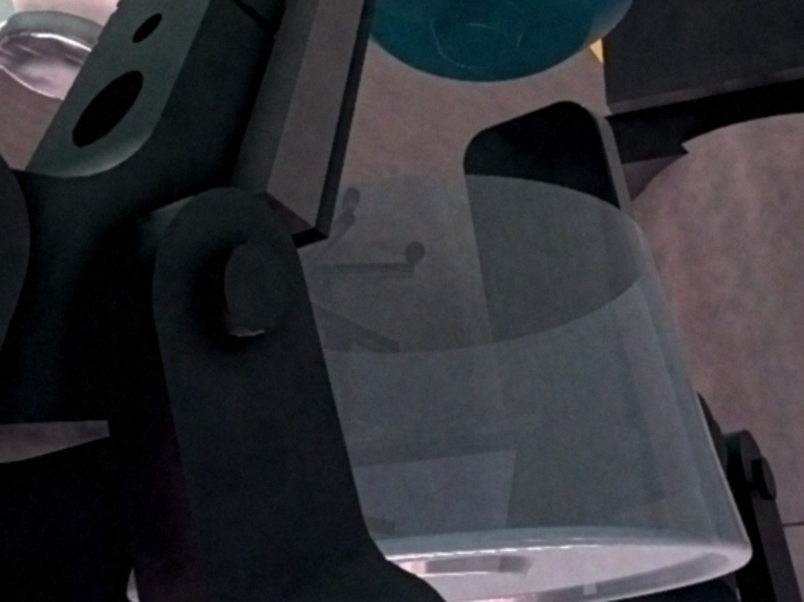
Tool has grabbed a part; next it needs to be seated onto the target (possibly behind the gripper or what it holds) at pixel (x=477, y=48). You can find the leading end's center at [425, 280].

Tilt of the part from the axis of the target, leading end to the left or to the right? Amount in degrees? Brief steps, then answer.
Leading end at [425, 280]
20 mm back along its center line: [429, 508]
If it were straight, that would be at [408, 509]
The difference has a component of 21.3 px to the right
At about 11.2 px/mm, that's 21.3 / 11.2 = 1.9 mm
Its back end leans asin(1.9 / 20) = 5° that way, so its leading end points to the left
So: Left, 5°
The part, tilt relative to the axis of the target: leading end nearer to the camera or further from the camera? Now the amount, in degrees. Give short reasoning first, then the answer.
If it were straight, the part would be seen about 71° from end-on
It's seen about 70° from end-on
Its back end leans 71 - 70 = 1° nearer to the camera, so its leading end points further from the camera
So: Further, 1°
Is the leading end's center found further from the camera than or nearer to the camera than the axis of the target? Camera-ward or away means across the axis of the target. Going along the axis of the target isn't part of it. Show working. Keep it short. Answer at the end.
Leading end at [425, 280], target at [477, 48]
Gap along the axis ≈ 27.9 mm
Pushed straight on, it lands at [442, 58]
Its miss has a component of 12.1 px further from the camera
Scale that way ≈ 4.41 px/mm
Offset = 12.1 / 4.41 = 2.7 mm
So: Further
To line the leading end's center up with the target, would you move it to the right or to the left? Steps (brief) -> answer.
Leading end at [425, 280], target at [477, 48]
Gap along the axis ≈ 27.9 mm
Pushed straight on, it lands at [442, 58]
Its miss has a component of 33.8 px to the left
Scale that way ≈ 7.8 px/mm
Offset = 33.8 / 7.8 = 4.3 mm
So: Right
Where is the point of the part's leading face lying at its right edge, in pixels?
[645, 267]
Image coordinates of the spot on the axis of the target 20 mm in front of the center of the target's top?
[470, 199]
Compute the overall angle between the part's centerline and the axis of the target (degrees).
6°
